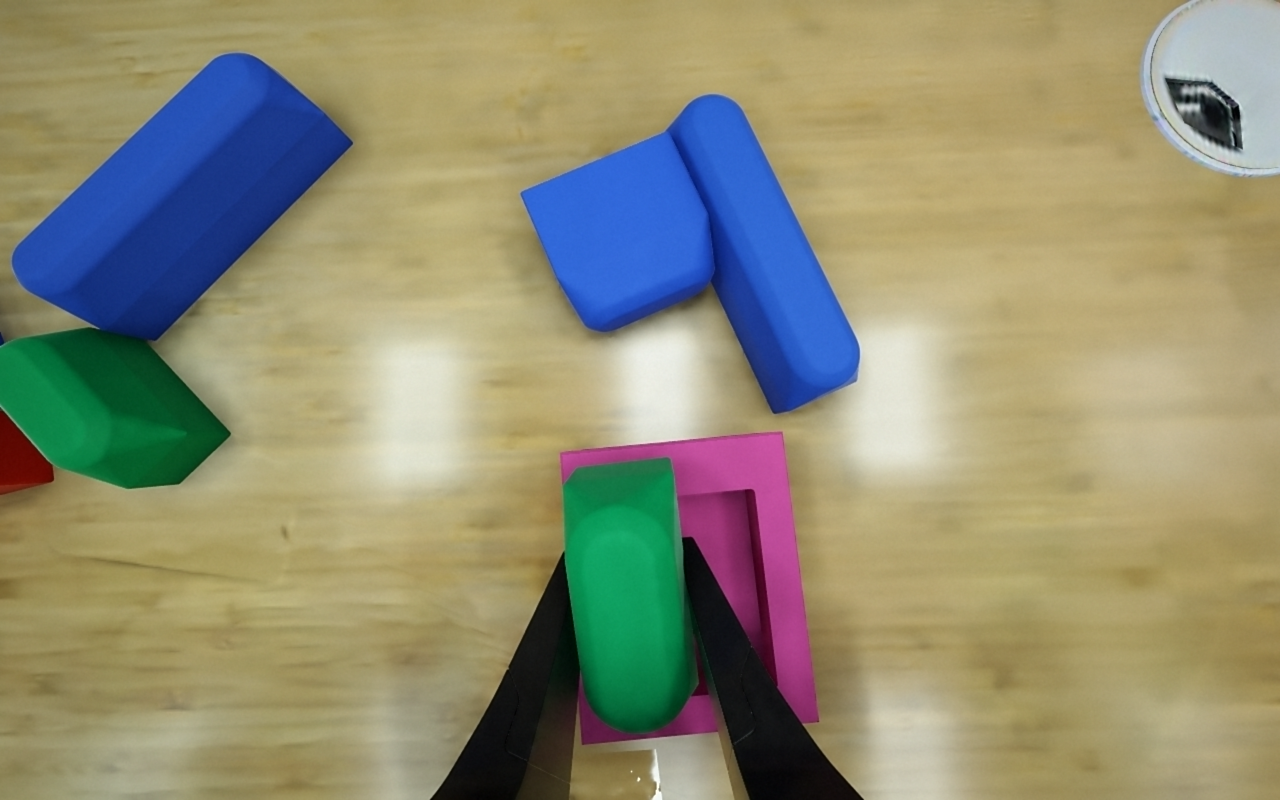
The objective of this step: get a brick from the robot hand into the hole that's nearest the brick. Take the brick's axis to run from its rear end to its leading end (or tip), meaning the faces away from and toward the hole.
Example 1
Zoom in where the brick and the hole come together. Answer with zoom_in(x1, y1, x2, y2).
zoom_in(390, 300, 820, 730)
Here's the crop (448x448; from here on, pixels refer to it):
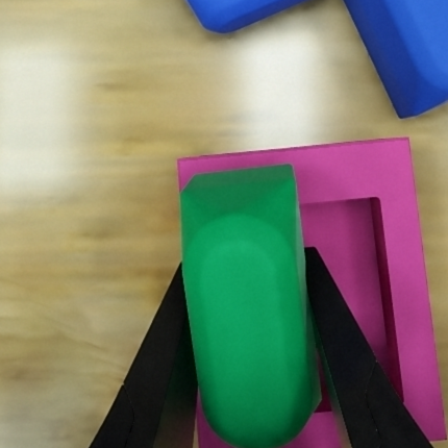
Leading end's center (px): x=254, y=267
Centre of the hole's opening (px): x=340, y=302
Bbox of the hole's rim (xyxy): [279, 196, 404, 414]
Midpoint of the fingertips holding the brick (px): x=244, y=261
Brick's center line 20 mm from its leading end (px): x=251, y=300
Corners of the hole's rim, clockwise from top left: x=279, y=205, x=379, y=196, x=404, y=404, x=299, y=414
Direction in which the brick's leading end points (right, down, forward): [0.03, -0.08, 1.00]
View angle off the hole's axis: 21°
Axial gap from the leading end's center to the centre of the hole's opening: 7.4 mm
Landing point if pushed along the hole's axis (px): x=255, y=261
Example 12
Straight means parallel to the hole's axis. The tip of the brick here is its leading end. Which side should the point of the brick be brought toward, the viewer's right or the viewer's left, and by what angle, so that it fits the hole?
The viewer's left, 4°
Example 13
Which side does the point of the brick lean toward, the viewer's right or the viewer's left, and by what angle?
The viewer's right, 4°
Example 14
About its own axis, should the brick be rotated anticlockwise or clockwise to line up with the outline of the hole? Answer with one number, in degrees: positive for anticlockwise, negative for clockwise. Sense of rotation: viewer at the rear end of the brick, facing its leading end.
-1
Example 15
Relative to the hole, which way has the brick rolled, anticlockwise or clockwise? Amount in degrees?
1° anticlockwise
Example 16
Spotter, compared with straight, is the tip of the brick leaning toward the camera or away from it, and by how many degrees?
Toward the camera, 10°
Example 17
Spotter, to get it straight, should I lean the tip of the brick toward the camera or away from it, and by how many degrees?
Away from the camera, 10°
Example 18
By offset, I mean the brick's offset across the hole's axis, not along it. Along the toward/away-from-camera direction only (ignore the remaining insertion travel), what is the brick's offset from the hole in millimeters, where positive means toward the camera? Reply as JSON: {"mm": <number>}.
{"mm": 19.7}
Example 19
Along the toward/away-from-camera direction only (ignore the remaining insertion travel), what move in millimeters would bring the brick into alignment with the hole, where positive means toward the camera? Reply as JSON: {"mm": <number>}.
{"mm": -19.7}
